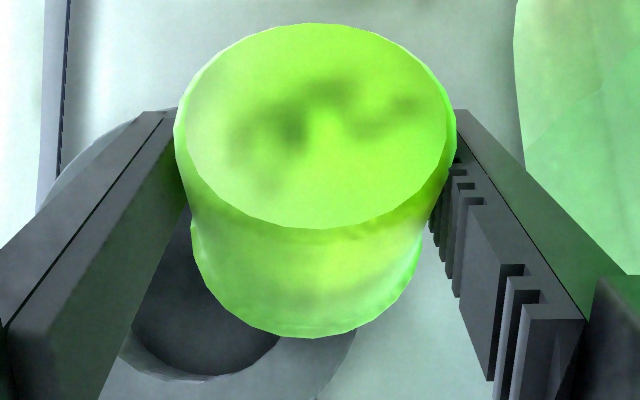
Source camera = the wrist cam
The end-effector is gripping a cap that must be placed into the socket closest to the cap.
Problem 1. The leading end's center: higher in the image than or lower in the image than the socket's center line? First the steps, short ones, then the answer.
Leading end at (306, 230), socket at (192, 269)
Gap along the axis ≈ 5.7 mm
Pushed straight in, it lands at (307, 235)
Its miss has a component of 33.4 px up in the image
Scale that way ≈ 5.81 px/mm
Offset = 33.4 / 5.81 = 5.7 mm
So: Higher
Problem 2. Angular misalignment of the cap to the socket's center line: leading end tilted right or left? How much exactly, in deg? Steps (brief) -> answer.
Leading end at (306, 230)
30 mm back along its center line: (301, 119)
If it were straight, that would be at (298, 191)
The difference has a component of 2.7 px right
At about 8.29 px/mm, that's 2.7 / 8.29 = 0.3 mm
Its back end leans asin(0.3 / 30) = 1° that way, so its leading end points left
So: Left, 1 degree
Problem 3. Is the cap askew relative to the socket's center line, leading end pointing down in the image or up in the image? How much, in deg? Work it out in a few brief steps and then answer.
Leading end at (306, 230)
30 mm back along its center line: (301, 119)
If it were straight, that would be at (298, 191)
The difference has a component of 75.7 px up in the image
At about 8.01 px/mm, that's 75.7 / 8.01 = 9.5 mm
Its back end leans asin(9.5 / 30) = 18° that way, so its leading end points down in the image
So: Down, 18 degrees
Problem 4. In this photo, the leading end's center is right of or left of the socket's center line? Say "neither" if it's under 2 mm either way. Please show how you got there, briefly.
Leading end at (306, 230), socket at (192, 269)
Gap along the axis ≈ 5.7 mm
Pushed straight in, it lands at (307, 235)
Its miss has a component of 114.3 px right
Scale that way ≈ 5.83 px/mm
Offset = 114.3 / 5.83 = 19.6 mm
So: Right
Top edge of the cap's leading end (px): (307, 137)
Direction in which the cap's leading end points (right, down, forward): [0.00, 0.50, 0.87]
